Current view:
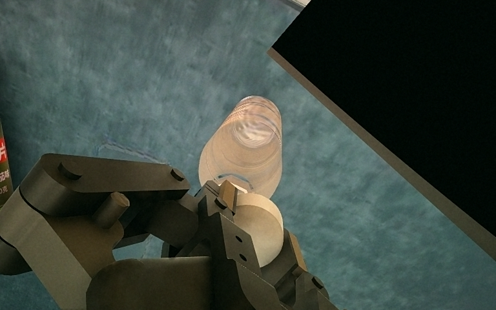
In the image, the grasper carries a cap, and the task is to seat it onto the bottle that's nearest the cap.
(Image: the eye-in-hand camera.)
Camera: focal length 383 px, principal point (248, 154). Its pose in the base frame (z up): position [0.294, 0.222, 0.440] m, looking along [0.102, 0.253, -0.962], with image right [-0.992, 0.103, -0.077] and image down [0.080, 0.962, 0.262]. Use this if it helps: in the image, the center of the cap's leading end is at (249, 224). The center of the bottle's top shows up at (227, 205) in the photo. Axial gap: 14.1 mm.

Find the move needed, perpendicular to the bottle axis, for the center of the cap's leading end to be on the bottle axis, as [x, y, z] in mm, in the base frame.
[11.6, -4.0, 0.0]
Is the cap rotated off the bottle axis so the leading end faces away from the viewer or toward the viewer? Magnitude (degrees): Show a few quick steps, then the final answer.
If it were straight, the cap would be seen about 26° from end-on
It's seen about 27° from end-on
Its back end leans 27 - 26 = 1° away from the viewer, so its leading end points toward the viewer
Final answer: toward, 1 deg
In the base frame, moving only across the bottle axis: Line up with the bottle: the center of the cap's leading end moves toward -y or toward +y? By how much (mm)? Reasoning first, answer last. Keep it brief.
Move to the right ≈ -12.2 mm, along [-0.94, 0.33, 0.00]
Move away from the viewer ≈ 0.0 mm, along [0.33, 0.94, 0.00]
y: -12.2 × 0.33 + 0.0 × 0.94 = -4.0 mm
Final answer: -y, 4.0 mm
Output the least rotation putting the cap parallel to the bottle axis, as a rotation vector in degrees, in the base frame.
[1, 1, 0]
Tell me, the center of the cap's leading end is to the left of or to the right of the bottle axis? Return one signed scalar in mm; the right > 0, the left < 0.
12.2
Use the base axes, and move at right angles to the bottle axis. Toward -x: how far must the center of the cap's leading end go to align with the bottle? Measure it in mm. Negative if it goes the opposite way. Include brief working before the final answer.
Move to the right ≈ -12.2 mm, along [-0.94, 0.33, 0.00]
Move away from the viewer ≈ 0.0 mm, along [0.33, 0.94, 0.00]
x: -12.2 × -0.94 + 0.0 × 0.33 = 11.5 mm
Final answer: -11.5
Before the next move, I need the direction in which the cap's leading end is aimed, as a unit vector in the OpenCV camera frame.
[0.07, -0.28, 0.96]
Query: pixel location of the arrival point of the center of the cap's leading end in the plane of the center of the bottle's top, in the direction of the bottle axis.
(251, 211)
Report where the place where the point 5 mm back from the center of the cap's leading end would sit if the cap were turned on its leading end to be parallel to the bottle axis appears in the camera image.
(248, 228)
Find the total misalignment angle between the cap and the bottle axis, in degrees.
1 deg
